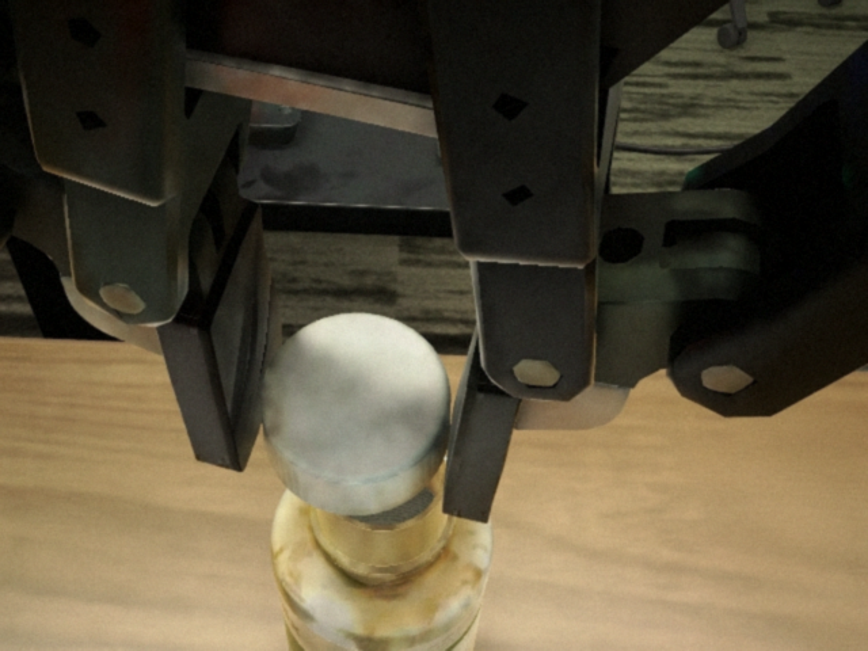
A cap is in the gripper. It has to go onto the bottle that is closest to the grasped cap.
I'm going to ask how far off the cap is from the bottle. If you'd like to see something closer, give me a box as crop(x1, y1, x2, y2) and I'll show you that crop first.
crop(170, 271, 550, 651)
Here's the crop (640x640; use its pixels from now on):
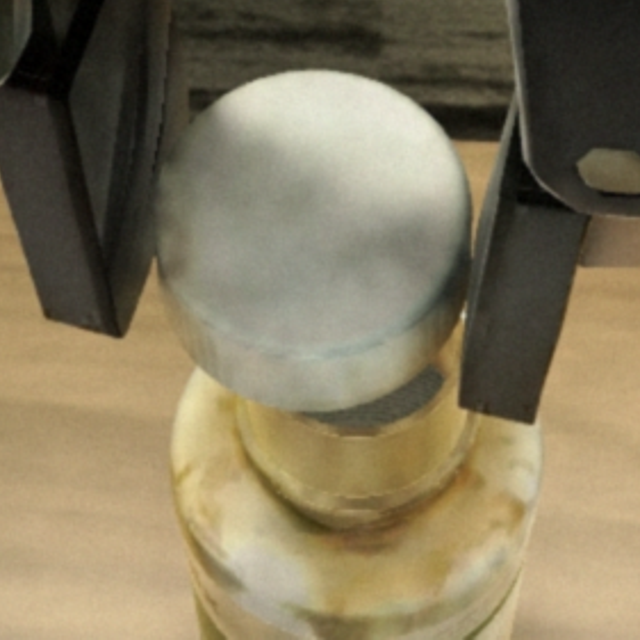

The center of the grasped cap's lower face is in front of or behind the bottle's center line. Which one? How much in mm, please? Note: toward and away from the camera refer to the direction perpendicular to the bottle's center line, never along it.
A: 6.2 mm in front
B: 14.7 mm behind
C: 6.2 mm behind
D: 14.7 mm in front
A

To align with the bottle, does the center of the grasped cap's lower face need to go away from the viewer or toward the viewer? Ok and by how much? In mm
Away, 6.2 mm

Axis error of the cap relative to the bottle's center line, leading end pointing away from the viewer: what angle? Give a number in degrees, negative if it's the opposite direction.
+11

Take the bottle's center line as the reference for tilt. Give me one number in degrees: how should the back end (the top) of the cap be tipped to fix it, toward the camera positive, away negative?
-11°

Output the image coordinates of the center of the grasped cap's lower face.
(315, 263)

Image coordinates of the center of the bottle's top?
(358, 339)

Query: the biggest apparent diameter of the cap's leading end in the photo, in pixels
312 px

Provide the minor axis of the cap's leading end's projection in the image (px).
285 px

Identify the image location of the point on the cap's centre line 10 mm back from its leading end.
(313, 215)

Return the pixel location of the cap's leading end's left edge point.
(157, 266)

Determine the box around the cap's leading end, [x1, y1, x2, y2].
[158, 127, 469, 412]

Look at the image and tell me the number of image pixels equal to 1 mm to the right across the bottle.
9.8

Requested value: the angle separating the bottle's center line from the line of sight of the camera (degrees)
33°

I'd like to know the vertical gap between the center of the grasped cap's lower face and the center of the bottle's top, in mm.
22.3 mm

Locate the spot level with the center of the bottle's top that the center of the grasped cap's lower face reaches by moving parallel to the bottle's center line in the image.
(319, 393)

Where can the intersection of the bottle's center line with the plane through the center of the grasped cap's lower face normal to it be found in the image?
(359, 207)
